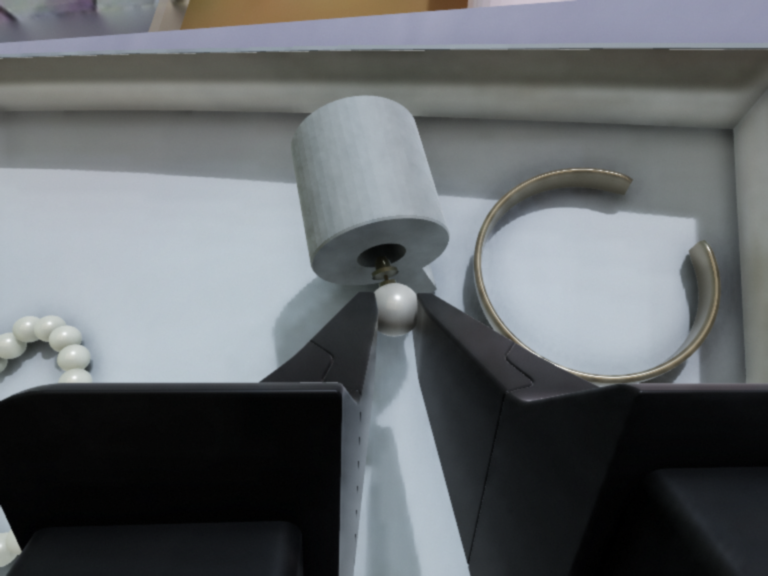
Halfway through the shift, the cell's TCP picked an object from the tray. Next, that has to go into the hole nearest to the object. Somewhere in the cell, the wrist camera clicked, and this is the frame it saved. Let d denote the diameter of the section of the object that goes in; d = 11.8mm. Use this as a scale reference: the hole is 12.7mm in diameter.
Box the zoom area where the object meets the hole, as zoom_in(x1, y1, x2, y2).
zoom_in(310, 250, 440, 380)
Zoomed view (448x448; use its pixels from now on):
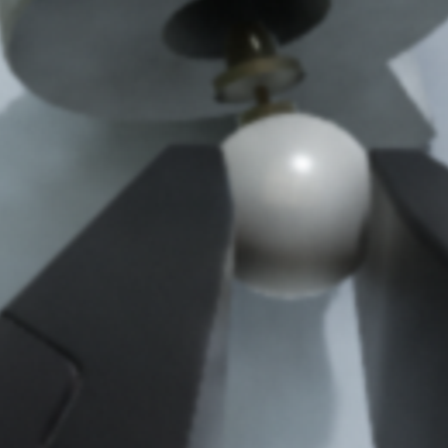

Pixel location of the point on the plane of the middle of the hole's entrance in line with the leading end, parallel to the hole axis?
(242, 19)

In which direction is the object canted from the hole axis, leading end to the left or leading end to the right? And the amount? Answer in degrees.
1° left

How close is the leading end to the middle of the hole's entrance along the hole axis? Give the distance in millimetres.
0 mm

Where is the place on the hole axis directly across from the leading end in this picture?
(247, 24)

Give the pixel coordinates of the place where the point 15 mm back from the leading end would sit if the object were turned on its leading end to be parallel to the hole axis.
(288, 214)

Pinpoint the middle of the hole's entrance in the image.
(246, 20)

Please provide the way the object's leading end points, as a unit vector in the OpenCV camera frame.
[-0.24, -0.94, 0.25]

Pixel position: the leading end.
(243, 23)

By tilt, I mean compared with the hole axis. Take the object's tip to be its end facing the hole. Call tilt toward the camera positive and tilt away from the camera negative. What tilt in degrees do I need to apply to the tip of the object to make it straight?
-7°

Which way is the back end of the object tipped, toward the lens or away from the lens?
Away from the lens
